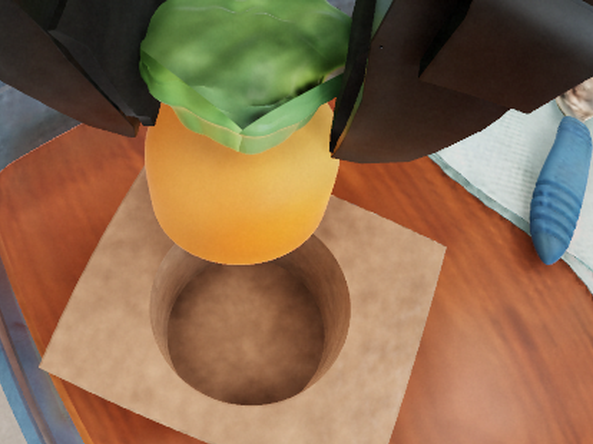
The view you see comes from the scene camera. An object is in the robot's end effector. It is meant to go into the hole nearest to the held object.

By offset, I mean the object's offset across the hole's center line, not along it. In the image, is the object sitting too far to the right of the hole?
No
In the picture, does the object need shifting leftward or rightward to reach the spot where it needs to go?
It needs shifting rightward.
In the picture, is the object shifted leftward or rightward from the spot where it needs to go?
It's shifted leftward.
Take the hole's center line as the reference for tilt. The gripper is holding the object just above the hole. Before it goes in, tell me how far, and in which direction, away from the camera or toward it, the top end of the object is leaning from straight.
4 degrees, away from the camera
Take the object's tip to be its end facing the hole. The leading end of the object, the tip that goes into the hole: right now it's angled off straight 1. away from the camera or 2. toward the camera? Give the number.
2
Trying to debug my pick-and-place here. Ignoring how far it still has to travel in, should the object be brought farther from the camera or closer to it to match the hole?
Closer
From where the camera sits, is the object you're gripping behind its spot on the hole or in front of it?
Behind
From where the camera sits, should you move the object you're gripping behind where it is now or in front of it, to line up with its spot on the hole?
In front
